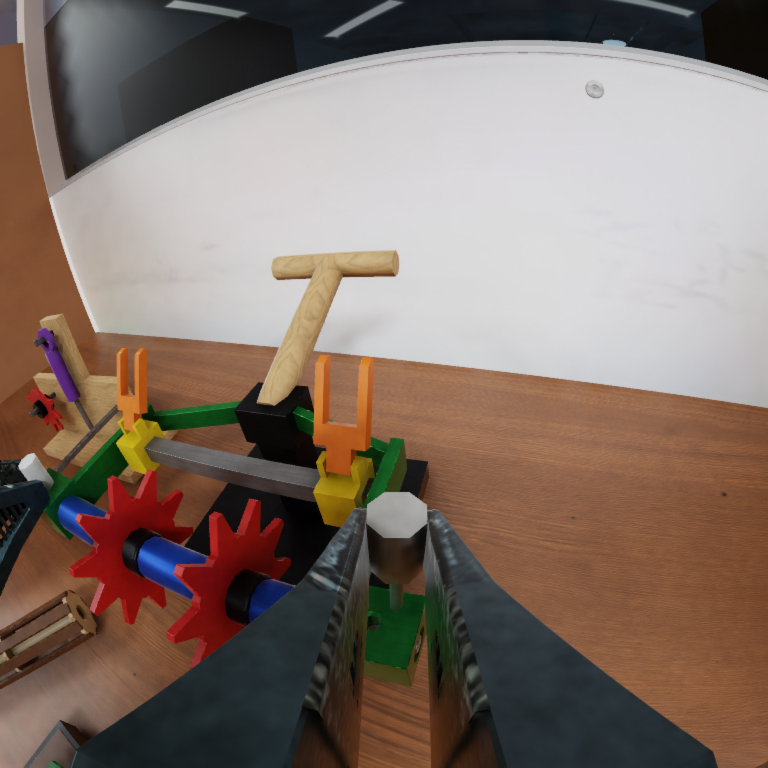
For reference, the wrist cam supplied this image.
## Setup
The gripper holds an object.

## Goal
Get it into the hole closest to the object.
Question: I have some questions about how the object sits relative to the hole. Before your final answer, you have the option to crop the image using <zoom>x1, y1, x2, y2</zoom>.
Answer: <zoom>320, 540, 450, 670</zoom>
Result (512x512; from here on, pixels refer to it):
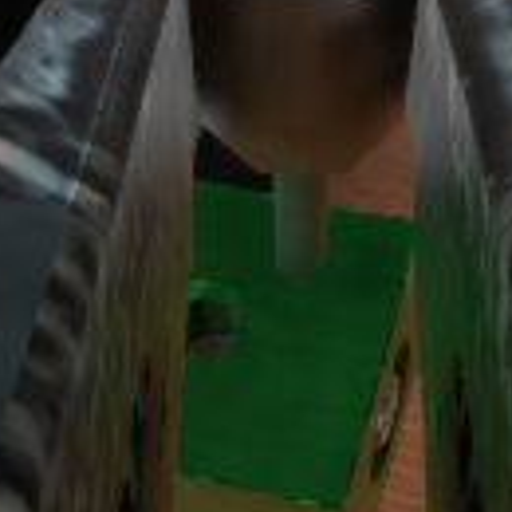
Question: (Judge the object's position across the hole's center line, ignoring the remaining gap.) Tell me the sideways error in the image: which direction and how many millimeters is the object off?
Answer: Right, 9.3 mm
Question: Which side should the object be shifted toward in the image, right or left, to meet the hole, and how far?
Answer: Left, 9.3 mm
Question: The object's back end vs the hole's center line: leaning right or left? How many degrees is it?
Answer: 5 degrees right
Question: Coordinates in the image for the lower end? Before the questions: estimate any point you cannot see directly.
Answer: [301, 275]
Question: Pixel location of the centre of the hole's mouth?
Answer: [201, 322]
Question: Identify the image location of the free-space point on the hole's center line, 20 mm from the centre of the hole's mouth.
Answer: [165, 228]
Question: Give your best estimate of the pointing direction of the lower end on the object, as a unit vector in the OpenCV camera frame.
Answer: [0.02, 0.84, 0.55]
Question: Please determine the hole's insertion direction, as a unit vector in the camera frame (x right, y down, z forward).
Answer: [0.11, 0.82, 0.56]
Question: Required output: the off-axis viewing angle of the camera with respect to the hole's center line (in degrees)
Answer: 23
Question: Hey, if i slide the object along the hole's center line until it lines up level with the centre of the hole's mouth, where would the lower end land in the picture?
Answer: [303, 285]
